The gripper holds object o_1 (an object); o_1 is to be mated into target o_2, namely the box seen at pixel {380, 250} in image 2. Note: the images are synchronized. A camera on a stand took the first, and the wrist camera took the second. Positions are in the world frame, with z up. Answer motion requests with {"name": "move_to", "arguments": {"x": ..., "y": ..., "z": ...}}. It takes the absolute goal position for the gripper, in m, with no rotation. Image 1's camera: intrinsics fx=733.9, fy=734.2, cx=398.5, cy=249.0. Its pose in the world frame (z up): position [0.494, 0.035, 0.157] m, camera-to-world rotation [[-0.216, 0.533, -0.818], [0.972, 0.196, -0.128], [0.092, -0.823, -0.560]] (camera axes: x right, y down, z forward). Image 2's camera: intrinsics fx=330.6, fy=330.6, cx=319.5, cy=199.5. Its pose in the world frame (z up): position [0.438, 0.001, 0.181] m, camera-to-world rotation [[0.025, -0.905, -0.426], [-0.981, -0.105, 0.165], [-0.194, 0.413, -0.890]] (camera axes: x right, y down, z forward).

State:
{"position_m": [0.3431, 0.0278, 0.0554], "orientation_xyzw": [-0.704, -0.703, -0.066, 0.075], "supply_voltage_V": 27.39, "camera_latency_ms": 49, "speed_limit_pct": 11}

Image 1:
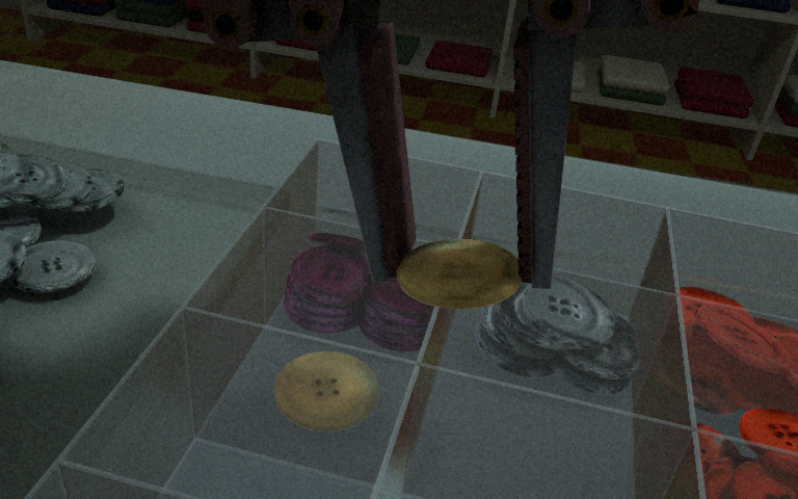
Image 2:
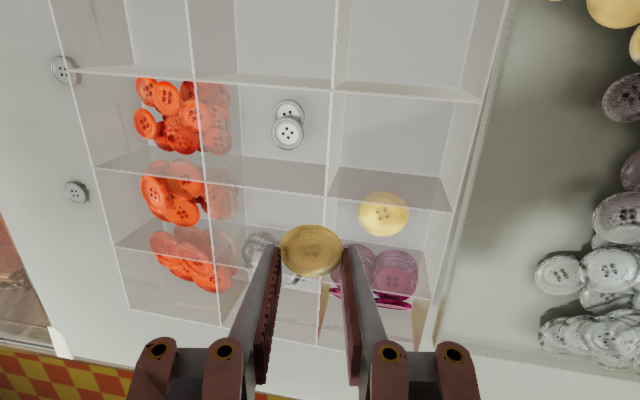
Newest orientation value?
[-0.704, -0.703, -0.066, 0.075]

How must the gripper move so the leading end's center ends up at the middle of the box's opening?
{"name": "move_to", "arguments": {"x": 0.3425, "y": -0.0041, "z": 0.0478}}
